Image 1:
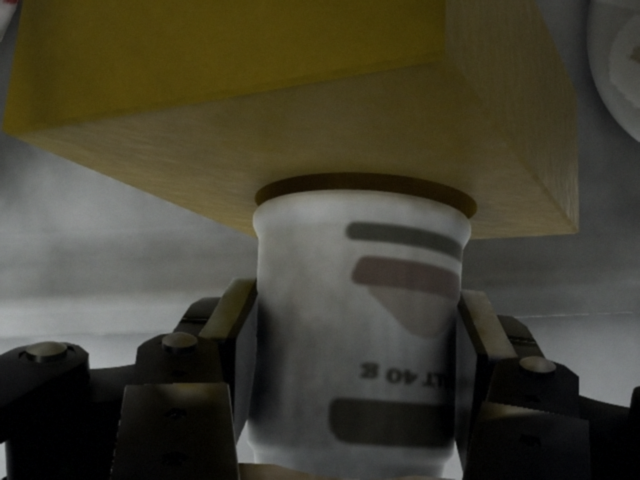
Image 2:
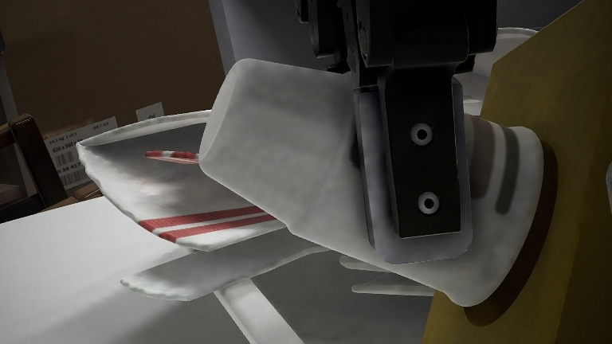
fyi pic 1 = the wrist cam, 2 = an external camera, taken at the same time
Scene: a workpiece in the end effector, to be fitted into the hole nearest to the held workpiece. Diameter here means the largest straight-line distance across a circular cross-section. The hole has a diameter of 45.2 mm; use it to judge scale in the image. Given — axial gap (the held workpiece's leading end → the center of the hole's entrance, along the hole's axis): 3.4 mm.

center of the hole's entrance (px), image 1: (364, 207)
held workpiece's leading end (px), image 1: (361, 220)
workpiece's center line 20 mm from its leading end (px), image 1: (356, 319)
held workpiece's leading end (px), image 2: (497, 218)
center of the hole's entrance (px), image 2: (507, 232)
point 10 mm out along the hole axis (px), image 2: (468, 218)
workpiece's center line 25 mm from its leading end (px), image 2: (399, 181)
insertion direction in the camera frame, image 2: [0.92, 0.34, 0.21]
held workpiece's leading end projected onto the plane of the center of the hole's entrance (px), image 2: (510, 223)
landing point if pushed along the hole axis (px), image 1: (362, 204)
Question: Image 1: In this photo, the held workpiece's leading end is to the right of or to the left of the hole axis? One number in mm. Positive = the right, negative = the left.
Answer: -0.6
